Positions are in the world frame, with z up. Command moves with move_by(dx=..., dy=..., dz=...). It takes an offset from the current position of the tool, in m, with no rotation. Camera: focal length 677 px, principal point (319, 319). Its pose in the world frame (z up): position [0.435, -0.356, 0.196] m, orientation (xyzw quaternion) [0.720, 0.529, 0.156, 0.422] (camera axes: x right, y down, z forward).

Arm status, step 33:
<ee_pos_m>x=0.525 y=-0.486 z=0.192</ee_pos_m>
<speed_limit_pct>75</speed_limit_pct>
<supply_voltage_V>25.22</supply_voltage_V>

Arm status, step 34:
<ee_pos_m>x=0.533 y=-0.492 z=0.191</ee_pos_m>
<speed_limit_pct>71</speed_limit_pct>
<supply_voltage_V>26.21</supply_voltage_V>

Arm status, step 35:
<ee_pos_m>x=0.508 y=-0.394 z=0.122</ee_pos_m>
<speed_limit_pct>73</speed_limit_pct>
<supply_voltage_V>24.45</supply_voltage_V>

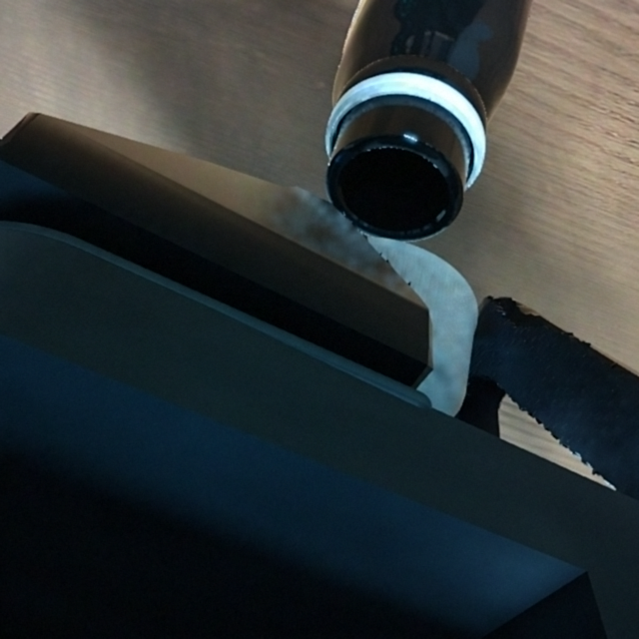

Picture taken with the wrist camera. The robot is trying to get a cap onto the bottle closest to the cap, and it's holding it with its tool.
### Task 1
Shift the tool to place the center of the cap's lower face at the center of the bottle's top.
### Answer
move_by(dx=-0.003, dy=-0.001, dz=-0.023)

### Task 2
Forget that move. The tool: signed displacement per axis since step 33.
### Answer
x=-0.017 y=0.092 z=-0.070

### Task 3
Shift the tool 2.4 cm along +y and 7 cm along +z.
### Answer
move_by(dx=0.000, dy=0.024, dz=0.070)
